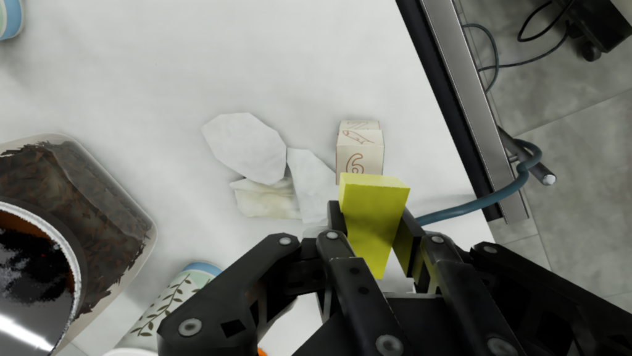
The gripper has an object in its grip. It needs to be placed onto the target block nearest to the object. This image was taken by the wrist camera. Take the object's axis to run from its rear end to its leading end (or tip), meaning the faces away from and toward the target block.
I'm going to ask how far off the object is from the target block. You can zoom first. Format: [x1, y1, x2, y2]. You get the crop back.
[210, 90, 440, 320]
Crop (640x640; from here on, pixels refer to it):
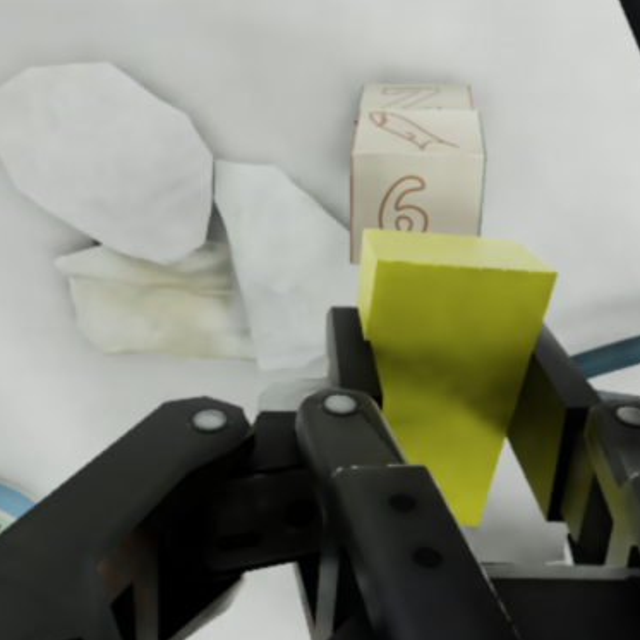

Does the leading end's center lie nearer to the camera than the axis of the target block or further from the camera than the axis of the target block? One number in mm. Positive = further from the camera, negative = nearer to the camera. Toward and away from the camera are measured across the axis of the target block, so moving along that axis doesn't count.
17.2

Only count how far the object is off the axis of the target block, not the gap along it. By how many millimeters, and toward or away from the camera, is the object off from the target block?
17.2 mm away from the camera.

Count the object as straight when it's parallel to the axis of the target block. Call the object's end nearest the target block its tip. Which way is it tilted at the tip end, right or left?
left

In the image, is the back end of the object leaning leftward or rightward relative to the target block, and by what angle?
Rightward, 8.3°

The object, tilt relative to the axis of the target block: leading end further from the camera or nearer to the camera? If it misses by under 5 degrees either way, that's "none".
further

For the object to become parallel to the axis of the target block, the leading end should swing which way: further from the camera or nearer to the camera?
nearer

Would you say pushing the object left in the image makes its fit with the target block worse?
No

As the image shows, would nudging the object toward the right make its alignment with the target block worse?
Yes

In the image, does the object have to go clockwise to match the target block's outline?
No.

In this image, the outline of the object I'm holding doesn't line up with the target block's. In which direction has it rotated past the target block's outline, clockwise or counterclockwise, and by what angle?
Clockwise, 5.2°.
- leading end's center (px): (422,382)
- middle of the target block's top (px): (415,213)
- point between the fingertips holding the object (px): (426,357)
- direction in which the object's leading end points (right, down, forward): [0.00, -0.21, 0.98]
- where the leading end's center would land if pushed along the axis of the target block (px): (423,277)
